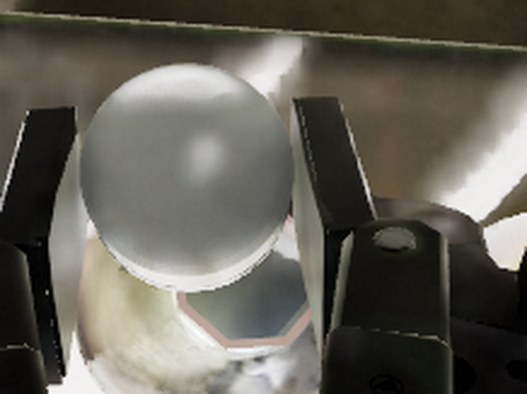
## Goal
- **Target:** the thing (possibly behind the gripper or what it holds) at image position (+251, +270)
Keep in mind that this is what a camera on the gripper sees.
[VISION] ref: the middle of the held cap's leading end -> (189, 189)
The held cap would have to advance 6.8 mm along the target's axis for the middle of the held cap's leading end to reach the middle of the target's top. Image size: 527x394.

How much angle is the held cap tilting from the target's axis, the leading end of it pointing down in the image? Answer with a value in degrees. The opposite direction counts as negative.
1
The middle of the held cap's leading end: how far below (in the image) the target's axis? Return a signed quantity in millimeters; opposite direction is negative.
-11.8
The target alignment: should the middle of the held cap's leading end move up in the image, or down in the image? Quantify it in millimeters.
down, 11.8 mm
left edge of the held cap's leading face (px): (87, 189)
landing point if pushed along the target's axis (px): (189, 195)
